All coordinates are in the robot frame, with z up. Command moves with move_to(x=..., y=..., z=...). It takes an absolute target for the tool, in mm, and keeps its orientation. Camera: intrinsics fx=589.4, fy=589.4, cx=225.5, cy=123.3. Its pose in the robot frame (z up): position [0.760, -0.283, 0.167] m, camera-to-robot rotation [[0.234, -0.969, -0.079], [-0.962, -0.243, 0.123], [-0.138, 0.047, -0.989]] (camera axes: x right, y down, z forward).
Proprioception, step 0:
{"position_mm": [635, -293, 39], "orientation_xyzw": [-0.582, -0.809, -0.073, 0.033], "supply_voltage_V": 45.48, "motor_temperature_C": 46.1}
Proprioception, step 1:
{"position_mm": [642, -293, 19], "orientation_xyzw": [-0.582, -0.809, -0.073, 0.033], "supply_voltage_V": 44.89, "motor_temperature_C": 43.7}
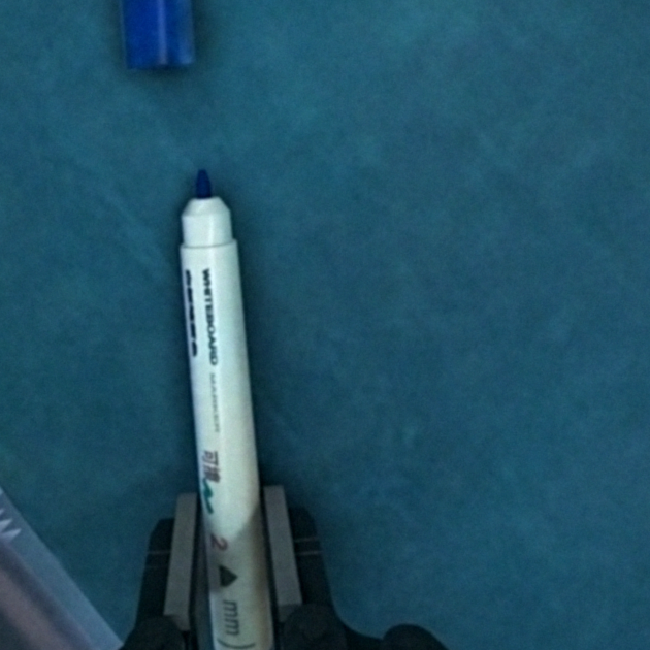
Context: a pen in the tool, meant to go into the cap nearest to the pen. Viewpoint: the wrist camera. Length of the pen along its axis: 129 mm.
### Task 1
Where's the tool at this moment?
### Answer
[642, -293, 19]

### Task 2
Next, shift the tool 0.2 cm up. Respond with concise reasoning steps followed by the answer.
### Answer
Now at [642, -293, 19]
Move by [0, 0, 2]
x: 642 + 0 = 642
y: -293 + 0 = -293
z: 19 + 2 = 21
Final answer: move_to(x=642, y=-293, z=21)

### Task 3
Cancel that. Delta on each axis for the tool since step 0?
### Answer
[7, 0, -20]
